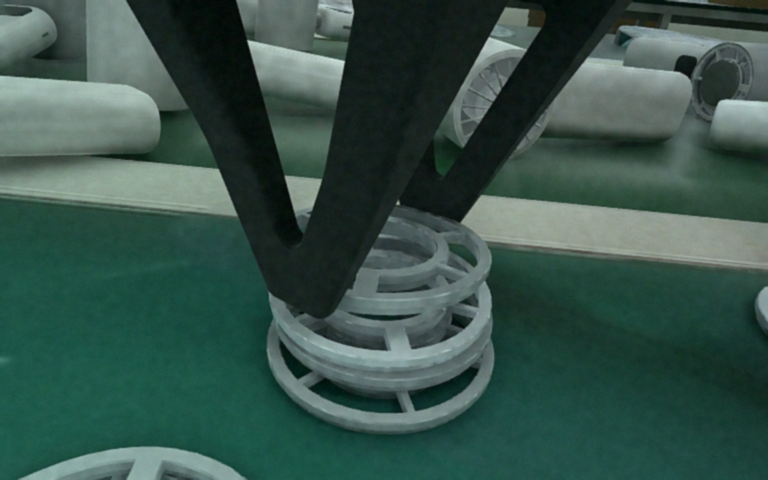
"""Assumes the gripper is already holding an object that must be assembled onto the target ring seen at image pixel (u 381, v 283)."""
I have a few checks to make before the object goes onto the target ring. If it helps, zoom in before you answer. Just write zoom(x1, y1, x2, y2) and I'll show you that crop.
zoom(80, 0, 540, 460)
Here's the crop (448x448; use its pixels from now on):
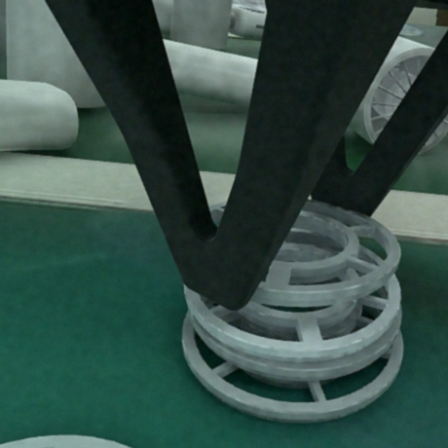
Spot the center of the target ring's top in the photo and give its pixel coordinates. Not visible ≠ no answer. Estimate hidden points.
(293, 276)
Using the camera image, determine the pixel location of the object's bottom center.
(288, 251)
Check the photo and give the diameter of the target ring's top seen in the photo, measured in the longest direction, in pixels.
219 px
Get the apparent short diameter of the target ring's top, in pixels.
122 px
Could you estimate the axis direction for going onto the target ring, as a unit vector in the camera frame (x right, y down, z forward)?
[-0.08, 0.88, 0.48]
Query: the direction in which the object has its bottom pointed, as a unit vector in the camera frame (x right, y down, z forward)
[-0.07, 0.91, 0.41]
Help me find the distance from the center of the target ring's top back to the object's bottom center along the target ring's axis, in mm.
6.0 mm
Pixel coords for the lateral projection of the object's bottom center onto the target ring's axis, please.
(295, 255)
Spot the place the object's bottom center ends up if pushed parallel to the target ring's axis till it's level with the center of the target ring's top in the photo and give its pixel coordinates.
(286, 272)
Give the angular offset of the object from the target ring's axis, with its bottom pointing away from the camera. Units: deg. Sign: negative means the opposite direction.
-4.3
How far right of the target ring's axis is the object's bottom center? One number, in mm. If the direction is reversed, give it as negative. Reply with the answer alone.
-1.8
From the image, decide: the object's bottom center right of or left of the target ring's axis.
left
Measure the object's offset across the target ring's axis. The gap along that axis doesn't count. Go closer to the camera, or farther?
Closer.
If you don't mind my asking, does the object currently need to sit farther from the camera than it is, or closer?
closer
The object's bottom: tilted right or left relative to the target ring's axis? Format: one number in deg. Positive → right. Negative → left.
0.7
